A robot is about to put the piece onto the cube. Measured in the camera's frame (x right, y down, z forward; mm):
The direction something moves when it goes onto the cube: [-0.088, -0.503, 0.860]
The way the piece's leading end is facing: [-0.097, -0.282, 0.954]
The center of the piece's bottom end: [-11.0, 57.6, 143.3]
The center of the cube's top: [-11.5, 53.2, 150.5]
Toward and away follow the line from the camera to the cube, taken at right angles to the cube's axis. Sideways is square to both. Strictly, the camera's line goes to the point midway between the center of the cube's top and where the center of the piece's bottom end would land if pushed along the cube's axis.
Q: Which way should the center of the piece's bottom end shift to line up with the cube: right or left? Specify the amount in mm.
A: Right, 0.3 mm
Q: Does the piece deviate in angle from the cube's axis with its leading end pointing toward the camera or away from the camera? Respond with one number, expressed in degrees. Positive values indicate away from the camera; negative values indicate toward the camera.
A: +14
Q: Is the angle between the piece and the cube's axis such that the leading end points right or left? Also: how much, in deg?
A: 0°
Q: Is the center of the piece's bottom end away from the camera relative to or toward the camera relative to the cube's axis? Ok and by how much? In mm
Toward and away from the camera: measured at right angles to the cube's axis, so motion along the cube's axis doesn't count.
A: Away, 0.2 mm
